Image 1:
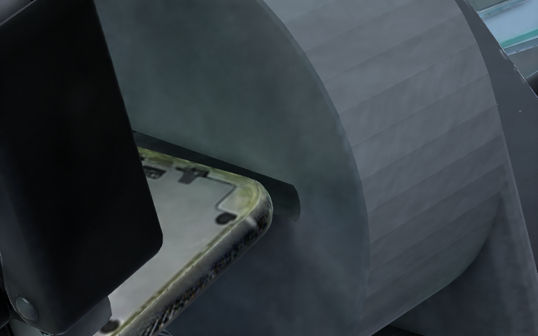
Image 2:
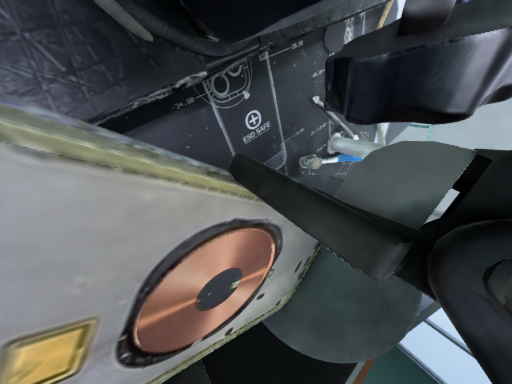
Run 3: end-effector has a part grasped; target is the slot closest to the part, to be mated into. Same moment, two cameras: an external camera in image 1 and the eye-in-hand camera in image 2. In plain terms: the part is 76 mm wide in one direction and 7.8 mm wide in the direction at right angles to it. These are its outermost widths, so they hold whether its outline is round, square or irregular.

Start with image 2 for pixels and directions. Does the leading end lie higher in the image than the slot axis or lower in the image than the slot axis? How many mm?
higher, 0.5 mm
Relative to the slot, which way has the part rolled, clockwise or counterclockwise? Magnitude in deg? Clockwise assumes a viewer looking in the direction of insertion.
clockwise, 1 degree
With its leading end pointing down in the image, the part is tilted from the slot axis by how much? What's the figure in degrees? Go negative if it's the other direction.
2
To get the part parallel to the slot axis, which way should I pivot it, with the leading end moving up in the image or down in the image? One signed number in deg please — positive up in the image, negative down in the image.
2
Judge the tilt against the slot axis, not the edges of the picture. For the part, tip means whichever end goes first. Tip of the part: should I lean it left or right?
Left.
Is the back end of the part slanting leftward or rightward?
It slants leftward.
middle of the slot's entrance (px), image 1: [188, 165]
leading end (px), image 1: [175, 163]
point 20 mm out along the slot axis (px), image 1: [126, 196]
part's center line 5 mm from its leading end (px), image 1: [162, 174]
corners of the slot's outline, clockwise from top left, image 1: [87, 114], [298, 186], [302, 224], [93, 147]
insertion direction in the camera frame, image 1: [0.70, -0.37, 0.60]
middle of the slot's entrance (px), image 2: [306, 257]
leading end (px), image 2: [308, 257]
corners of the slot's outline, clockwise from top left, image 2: [328, 205], [342, 212], [285, 308], [274, 298]
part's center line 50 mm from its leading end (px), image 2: [262, 270]
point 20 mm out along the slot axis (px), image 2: [298, 263]
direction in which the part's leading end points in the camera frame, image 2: [0.65, 0.17, 0.74]
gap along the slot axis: 2.7 mm
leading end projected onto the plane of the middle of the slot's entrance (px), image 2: [309, 257]
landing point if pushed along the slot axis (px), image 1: [183, 159]
